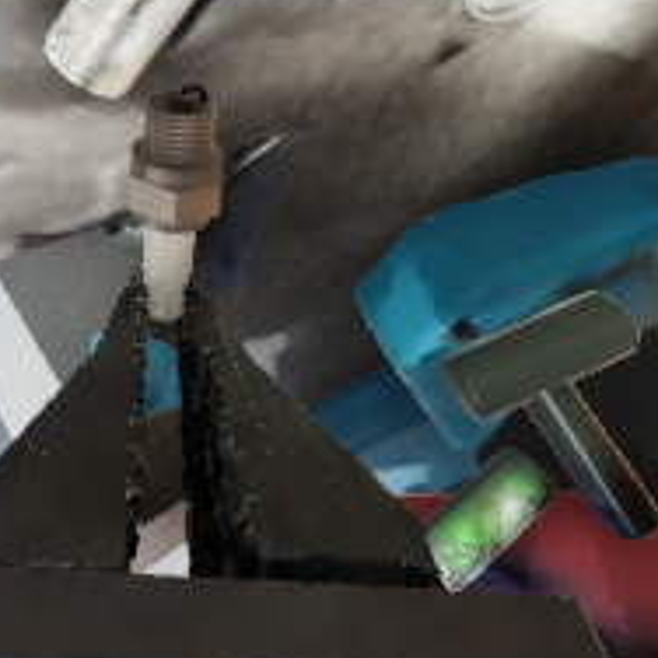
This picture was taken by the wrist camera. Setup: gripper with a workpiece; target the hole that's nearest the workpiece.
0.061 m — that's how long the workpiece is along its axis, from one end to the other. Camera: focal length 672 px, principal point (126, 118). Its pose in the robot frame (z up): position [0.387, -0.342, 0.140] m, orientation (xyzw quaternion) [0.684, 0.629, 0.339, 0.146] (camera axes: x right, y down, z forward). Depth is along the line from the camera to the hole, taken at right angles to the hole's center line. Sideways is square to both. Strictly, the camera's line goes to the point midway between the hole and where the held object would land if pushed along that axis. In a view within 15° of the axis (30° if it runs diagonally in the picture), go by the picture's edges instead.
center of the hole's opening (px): (135, 370)
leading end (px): (161, 333)
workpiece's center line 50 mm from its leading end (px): (178, 135)
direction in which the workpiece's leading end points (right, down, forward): [-0.05, 0.92, 0.39]
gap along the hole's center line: 22.7 mm
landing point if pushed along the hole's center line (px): (137, 387)
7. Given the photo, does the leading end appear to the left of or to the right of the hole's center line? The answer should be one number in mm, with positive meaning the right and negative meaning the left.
2.0
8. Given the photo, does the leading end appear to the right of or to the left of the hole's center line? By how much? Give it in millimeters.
right, 2.0 mm
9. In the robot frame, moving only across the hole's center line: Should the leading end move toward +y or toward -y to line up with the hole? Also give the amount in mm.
+y, 1.1 mm
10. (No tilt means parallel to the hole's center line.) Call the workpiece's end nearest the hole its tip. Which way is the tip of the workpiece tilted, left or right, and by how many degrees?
Right, 15 degrees
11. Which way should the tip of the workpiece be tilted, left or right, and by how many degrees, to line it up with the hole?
Left, 15 degrees
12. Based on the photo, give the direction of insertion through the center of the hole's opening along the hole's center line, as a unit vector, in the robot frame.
[0.98, -0.22, 0.00]
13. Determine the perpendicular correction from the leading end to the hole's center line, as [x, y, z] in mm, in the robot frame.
[0.2, 1.1, -4.6]
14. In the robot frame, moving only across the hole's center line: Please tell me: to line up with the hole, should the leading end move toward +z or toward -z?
-z
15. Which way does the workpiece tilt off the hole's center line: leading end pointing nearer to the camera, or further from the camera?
nearer
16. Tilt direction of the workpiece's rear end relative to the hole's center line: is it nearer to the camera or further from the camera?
further
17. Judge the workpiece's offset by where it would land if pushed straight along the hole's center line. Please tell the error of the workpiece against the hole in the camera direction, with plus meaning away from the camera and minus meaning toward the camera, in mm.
-4.3 mm
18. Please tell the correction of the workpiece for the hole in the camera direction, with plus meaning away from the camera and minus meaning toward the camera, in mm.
+4.3 mm
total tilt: 17 degrees
